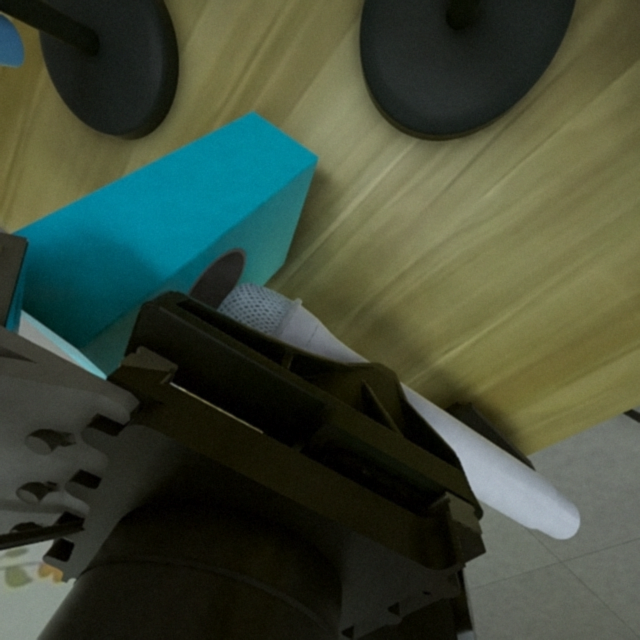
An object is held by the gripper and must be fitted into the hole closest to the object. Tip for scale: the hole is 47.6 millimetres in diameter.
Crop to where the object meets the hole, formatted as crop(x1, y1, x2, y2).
crop(140, 230, 290, 380)
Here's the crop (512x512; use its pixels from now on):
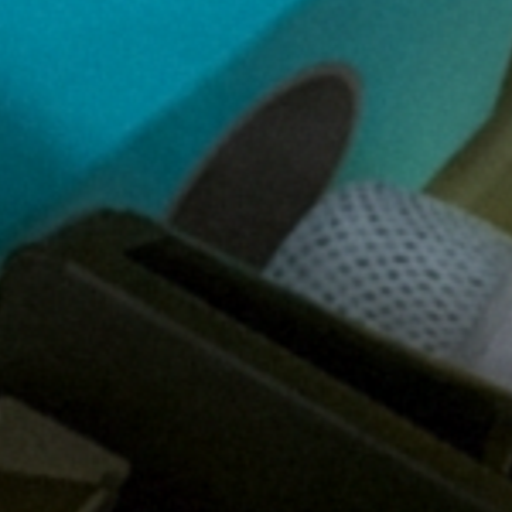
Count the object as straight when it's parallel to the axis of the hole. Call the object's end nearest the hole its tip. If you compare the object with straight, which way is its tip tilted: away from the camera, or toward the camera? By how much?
Toward the camera, 5 degrees
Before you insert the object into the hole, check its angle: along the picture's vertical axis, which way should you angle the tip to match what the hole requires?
Up
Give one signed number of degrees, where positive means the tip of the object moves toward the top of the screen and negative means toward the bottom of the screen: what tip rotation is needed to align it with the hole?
3
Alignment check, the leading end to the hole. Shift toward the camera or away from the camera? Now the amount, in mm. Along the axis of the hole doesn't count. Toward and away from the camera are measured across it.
2.0 mm toward
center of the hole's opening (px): (256, 205)
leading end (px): (284, 264)
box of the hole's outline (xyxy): [142, 74, 353, 330]
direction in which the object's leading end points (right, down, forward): [-0.84, -0.54, -0.08]
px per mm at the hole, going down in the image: 6.5
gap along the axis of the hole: 8.5 mm
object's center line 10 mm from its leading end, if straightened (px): (336, 301)
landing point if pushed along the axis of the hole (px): (240, 233)
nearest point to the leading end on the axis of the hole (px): (301, 236)
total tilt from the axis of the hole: 6 degrees
